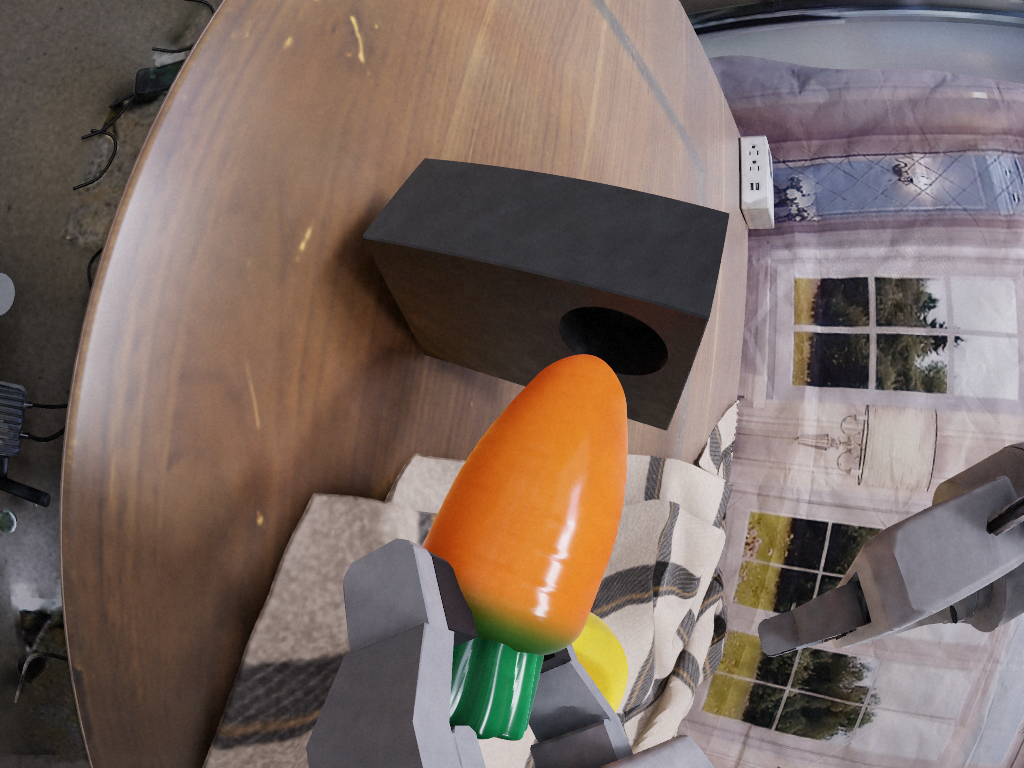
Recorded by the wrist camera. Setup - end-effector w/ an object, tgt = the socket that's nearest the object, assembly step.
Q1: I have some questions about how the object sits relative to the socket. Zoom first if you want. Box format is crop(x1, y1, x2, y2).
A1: crop(240, 208, 800, 768)
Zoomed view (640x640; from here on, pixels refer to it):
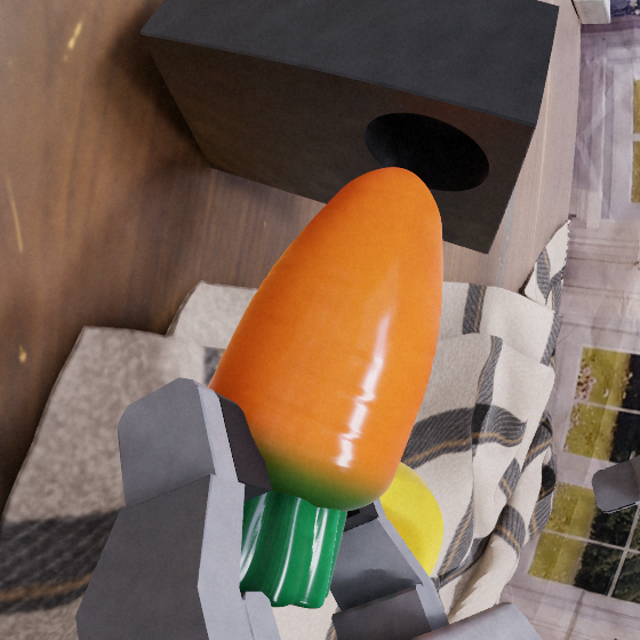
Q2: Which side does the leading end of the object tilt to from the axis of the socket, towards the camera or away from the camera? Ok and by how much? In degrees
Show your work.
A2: If it were straight, the object would be seen about 61° from end-on
It's seen about 60° from end-on
Its back end leans 61 - 60 = 1° towards the camera, so its leading end points away from the camera
=> away, 1°
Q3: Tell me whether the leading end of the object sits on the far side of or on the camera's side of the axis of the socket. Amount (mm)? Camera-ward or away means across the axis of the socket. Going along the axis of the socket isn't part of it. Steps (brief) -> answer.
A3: Leading end at (404, 173), socket at (425, 155)
Gap along the axis ≈ 8.4 mm
Pushed straight in, it lands at (416, 143)
Its miss has a component of 7.0 px towards the camera
Scale that way ≈ 2.26 px/mm
Offset = 7.0 / 2.26 = 3.1 mm
=> camera's side, 3.1 mm
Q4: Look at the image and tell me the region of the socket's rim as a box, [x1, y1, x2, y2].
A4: [364, 113, 488, 191]
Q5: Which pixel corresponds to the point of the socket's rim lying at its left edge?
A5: (364, 132)
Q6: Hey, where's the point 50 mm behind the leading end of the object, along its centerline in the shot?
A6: (321, 383)
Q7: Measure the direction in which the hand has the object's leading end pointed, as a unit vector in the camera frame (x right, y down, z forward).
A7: [0.38, -0.83, 0.40]
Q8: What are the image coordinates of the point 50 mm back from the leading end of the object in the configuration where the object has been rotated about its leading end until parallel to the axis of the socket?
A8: (320, 383)
